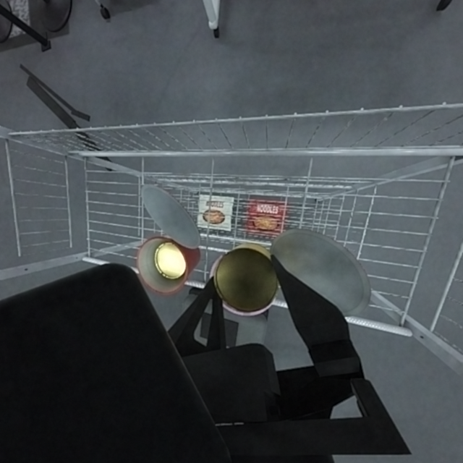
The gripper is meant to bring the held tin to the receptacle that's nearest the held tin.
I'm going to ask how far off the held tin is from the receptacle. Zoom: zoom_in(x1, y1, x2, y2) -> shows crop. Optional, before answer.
zoom_in(150, 180, 350, 380)
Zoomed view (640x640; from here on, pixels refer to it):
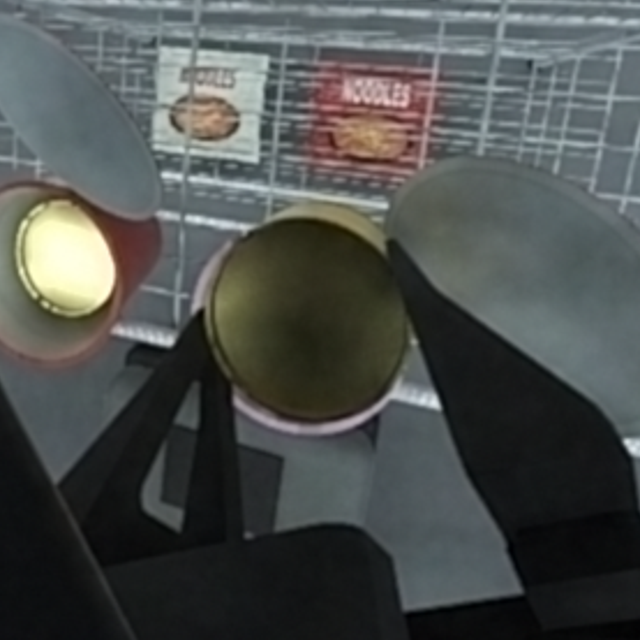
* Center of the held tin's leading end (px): [320, 281]
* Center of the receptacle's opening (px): [294, 329]
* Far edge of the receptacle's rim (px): [264, 414]
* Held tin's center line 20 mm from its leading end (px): [312, 298]
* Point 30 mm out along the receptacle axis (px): [280, 367]
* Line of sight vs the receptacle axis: 28°
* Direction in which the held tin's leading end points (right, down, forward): [0.25, -0.05, 0.97]
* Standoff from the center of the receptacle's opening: 15.7 mm
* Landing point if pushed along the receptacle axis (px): [324, 267]

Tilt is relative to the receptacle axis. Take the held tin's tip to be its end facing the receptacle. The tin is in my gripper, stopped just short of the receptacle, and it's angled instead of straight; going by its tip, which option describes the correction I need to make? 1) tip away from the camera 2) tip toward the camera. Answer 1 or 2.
2

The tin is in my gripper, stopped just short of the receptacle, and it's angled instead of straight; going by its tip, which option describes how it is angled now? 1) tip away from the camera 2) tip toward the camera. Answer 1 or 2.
1

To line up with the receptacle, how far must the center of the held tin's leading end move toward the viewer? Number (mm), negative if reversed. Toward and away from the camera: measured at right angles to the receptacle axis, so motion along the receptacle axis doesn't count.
-30.9

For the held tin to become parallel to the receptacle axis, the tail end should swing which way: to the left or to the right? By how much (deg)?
2° right
